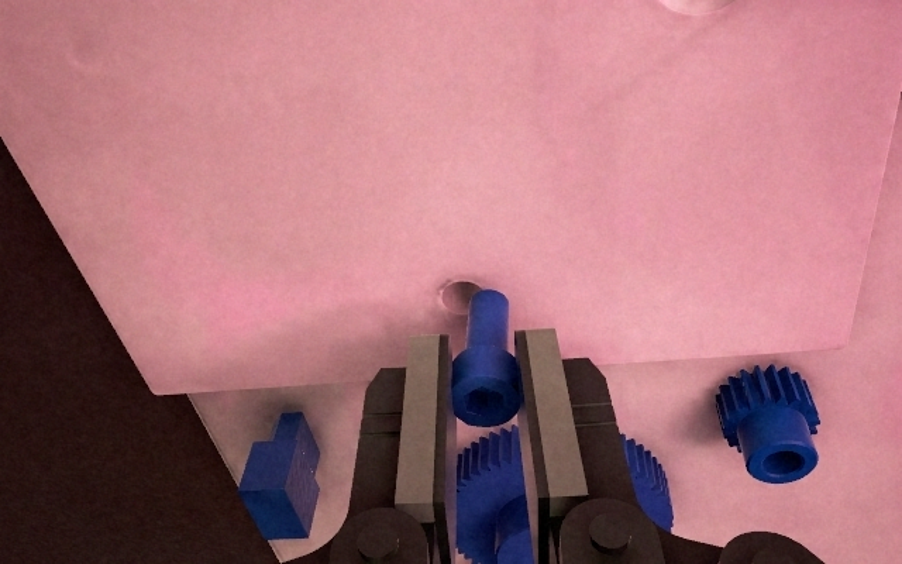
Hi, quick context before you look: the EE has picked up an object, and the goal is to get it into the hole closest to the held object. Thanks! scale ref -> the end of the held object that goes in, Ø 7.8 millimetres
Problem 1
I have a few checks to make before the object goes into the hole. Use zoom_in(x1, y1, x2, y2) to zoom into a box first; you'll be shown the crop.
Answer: zoom_in(410, 250, 620, 460)
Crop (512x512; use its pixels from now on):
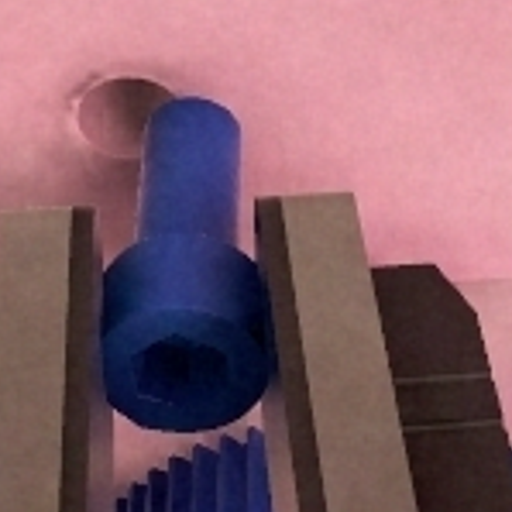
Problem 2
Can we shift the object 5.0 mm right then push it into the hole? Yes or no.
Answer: No. That move goes the wrong way. Tilt the object's back end 3° farther from the camera, pivoting on its leading end. Shift the object 5.0 mm left. Then guide it straight in.
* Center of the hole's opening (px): (130, 120)
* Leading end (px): (193, 132)
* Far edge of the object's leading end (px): (190, 169)
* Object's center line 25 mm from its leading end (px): (181, 356)
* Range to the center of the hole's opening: 15.4 cm
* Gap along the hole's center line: 1.4 mm
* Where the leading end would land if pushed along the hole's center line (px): (193, 120)
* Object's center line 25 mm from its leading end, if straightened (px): (183, 369)
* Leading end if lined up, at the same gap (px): (129, 131)
